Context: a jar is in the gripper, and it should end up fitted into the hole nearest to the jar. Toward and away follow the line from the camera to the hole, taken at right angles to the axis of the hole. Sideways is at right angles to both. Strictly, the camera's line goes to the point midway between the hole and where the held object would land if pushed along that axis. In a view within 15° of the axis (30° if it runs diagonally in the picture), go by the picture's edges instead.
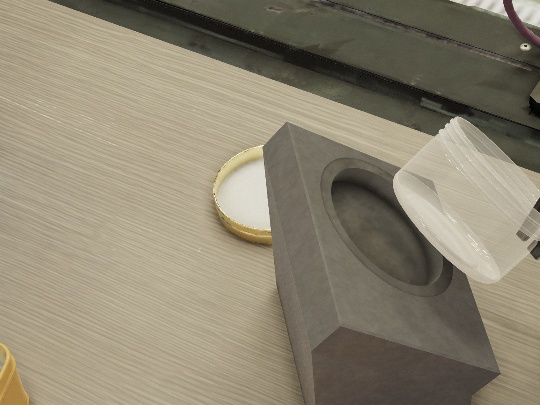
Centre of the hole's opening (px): (388, 225)
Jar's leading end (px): (439, 233)
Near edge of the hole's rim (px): (359, 249)
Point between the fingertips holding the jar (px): (527, 242)
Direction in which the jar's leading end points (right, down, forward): [-0.68, 0.67, 0.28]
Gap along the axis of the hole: 21.9 mm
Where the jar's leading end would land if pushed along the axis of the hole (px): (413, 255)
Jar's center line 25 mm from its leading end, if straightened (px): (470, 206)
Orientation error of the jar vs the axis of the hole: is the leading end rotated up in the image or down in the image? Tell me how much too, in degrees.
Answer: 1° down
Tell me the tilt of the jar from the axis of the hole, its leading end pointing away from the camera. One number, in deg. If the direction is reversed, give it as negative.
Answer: -17
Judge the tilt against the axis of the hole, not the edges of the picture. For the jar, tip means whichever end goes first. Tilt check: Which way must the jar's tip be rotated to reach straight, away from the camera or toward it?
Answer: The tip must be rotated 17° away from the camera.
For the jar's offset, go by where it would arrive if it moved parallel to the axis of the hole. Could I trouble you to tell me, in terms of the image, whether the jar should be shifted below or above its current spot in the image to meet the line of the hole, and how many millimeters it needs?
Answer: Above, 22.6 mm
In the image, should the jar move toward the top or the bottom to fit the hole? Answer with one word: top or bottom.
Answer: top
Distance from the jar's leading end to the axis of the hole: 22.6 mm
